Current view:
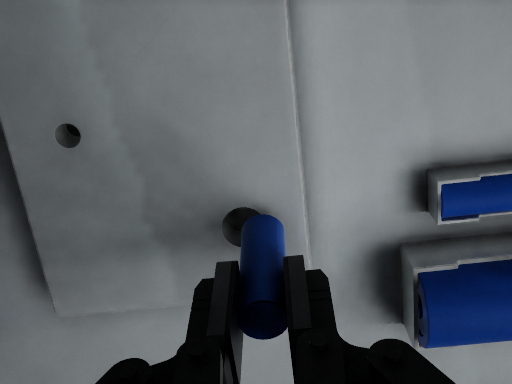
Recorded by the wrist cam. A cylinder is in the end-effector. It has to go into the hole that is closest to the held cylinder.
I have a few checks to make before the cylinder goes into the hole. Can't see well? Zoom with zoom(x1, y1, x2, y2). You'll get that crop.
zoom(170, 160, 350, 340)
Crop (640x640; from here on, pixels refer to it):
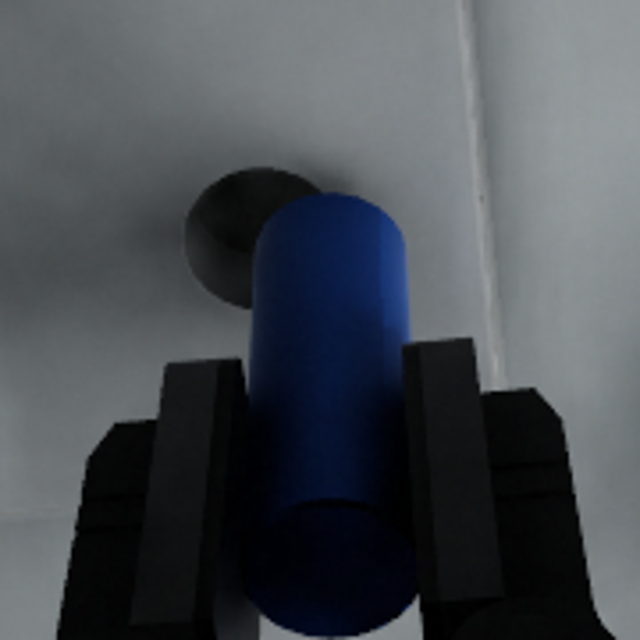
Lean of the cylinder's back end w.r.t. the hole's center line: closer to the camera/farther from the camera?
Farther
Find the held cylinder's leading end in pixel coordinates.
(330, 254)
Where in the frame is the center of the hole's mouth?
(262, 240)
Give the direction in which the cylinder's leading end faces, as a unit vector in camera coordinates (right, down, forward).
[0.01, -0.51, 0.86]
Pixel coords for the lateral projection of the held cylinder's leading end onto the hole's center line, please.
(261, 254)
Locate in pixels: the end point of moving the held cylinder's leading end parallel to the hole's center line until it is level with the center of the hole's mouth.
(330, 240)
